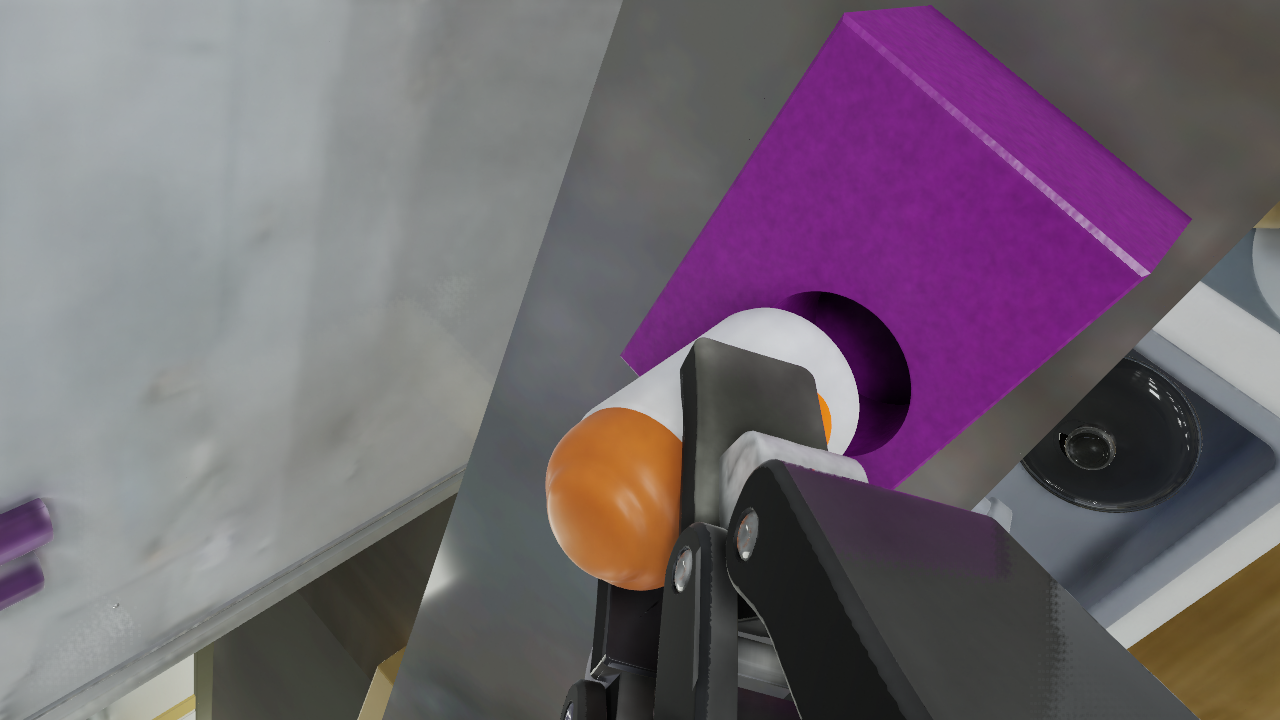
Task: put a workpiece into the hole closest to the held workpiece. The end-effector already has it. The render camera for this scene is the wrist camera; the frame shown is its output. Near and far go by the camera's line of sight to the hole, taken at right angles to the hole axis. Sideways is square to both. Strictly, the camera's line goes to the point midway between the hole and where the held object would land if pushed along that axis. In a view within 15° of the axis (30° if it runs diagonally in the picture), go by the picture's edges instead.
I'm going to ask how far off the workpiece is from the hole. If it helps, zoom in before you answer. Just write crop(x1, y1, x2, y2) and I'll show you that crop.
crop(430, 100, 980, 650)
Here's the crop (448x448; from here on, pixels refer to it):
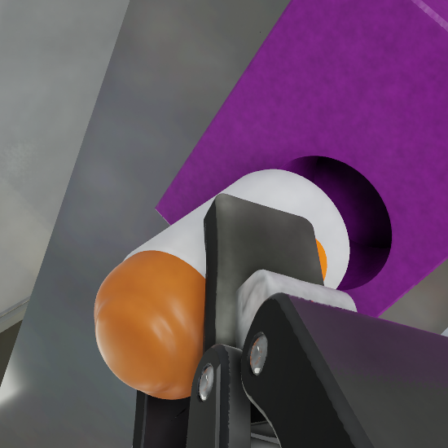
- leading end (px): [287, 234]
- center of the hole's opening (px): [322, 224]
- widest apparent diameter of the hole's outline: 145 px
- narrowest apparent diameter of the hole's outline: 119 px
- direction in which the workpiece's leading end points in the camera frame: [0.61, -0.34, 0.71]
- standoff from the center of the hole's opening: 9 mm
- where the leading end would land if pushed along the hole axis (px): [305, 221]
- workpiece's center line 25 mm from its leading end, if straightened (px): [229, 274]
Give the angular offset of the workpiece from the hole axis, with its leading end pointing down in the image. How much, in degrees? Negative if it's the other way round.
-1
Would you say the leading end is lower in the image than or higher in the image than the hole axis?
higher
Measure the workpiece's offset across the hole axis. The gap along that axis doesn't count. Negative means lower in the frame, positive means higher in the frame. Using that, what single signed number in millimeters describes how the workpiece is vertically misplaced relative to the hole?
+3 mm
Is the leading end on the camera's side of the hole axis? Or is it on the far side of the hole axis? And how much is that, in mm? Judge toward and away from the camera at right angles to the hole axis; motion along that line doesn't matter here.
3 mm to the far side
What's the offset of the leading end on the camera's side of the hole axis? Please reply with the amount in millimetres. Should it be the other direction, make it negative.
-3
